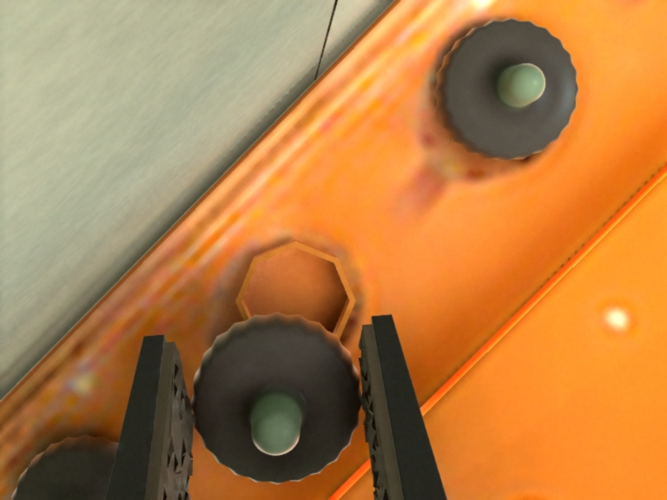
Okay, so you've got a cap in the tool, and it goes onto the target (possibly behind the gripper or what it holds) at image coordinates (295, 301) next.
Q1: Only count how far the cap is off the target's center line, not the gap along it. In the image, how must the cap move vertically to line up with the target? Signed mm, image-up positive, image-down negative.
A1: +14 mm

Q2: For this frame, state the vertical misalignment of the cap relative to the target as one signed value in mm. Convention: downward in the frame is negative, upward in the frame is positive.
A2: -14 mm

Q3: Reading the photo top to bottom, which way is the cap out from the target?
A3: Toward the bottom

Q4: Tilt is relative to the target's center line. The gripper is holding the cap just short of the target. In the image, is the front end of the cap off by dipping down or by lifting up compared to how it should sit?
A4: up

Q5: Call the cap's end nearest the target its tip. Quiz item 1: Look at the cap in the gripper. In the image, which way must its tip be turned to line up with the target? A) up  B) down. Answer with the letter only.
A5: B

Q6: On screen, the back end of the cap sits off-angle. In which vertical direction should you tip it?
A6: Up

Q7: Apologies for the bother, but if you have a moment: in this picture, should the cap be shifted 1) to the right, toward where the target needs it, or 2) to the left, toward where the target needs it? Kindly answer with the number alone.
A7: 1
